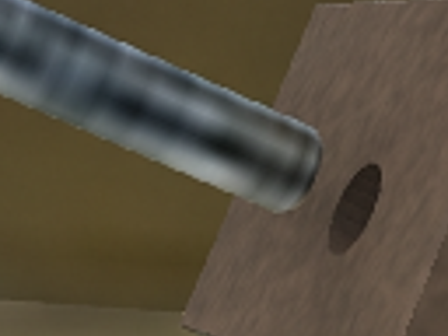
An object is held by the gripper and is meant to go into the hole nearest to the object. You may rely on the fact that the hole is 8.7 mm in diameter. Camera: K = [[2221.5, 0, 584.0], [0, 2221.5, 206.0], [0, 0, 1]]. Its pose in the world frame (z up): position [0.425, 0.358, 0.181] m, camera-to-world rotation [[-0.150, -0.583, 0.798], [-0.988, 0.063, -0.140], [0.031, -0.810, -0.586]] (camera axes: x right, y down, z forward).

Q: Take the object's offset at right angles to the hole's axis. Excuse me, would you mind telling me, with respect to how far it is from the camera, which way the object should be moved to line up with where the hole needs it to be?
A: Farther from the camera

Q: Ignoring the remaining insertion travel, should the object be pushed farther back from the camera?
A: Yes.

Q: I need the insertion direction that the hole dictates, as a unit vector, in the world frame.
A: [0.00, -0.84, -0.55]

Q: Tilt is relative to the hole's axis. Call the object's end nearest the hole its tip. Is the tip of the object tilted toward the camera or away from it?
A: toward

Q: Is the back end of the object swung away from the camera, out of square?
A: Yes

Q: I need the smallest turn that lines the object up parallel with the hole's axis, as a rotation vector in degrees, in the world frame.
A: [3, -1, 2]

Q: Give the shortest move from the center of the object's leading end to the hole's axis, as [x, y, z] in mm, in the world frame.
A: [0.8, 0.8, -1.3]

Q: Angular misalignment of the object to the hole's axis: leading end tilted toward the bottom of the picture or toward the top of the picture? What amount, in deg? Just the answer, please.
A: Up, 1°

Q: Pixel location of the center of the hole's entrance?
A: [354, 208]

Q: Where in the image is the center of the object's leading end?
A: [306, 175]

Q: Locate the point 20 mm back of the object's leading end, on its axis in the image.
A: [88, 80]

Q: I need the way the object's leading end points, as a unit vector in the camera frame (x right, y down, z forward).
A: [0.84, 0.38, 0.38]

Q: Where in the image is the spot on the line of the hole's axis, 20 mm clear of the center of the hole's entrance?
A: [147, 114]

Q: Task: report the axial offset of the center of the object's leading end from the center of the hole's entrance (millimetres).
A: 6 mm

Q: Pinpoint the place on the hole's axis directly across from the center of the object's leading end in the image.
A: [296, 182]

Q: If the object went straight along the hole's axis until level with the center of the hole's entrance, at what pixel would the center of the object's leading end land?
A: [364, 202]
